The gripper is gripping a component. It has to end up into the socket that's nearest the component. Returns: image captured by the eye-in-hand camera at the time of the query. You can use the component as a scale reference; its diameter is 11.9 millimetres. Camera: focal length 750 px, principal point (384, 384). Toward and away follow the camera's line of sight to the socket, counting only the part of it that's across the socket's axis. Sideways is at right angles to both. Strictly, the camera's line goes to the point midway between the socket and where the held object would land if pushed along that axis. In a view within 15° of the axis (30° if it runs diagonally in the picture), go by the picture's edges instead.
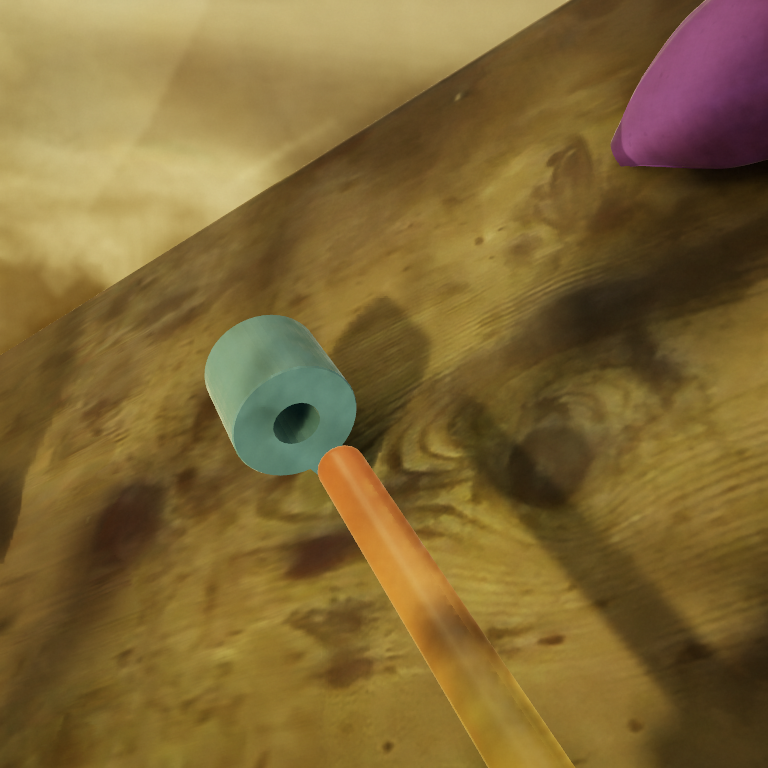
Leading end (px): (336, 460)
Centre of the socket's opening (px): (296, 423)
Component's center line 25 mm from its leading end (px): (379, 527)
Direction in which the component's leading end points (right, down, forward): [-0.42, -0.52, 0.74]
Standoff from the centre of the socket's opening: 0.0324 m
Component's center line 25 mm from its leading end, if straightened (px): (378, 526)
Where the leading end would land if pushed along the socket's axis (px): (293, 392)

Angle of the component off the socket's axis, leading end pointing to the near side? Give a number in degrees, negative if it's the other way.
1

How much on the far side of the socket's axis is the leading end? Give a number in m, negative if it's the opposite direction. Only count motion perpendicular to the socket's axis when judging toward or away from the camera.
-0.0105

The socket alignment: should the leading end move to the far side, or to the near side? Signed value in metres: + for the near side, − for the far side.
-0.0105
